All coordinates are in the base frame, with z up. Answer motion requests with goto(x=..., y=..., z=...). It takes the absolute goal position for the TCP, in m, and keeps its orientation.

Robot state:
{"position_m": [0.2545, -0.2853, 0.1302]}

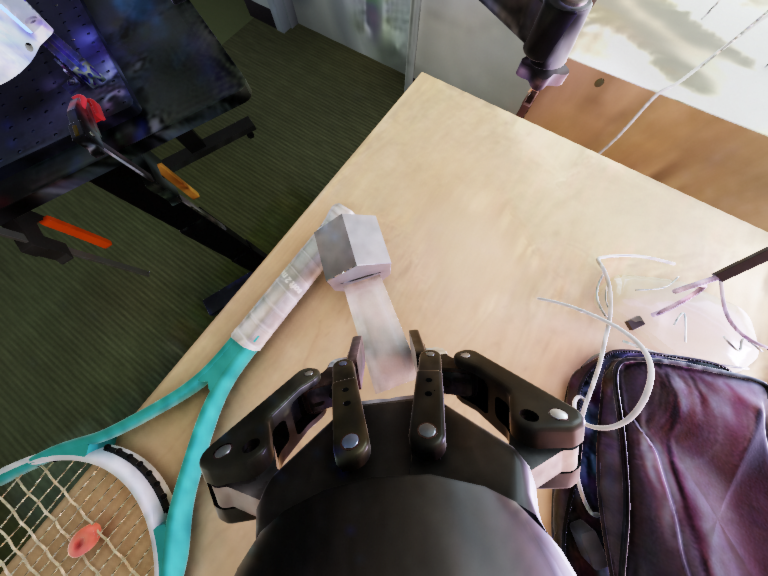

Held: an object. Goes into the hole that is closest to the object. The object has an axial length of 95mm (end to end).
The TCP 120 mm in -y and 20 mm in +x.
goto(x=0.2745, y=-0.4053, z=0.1302)
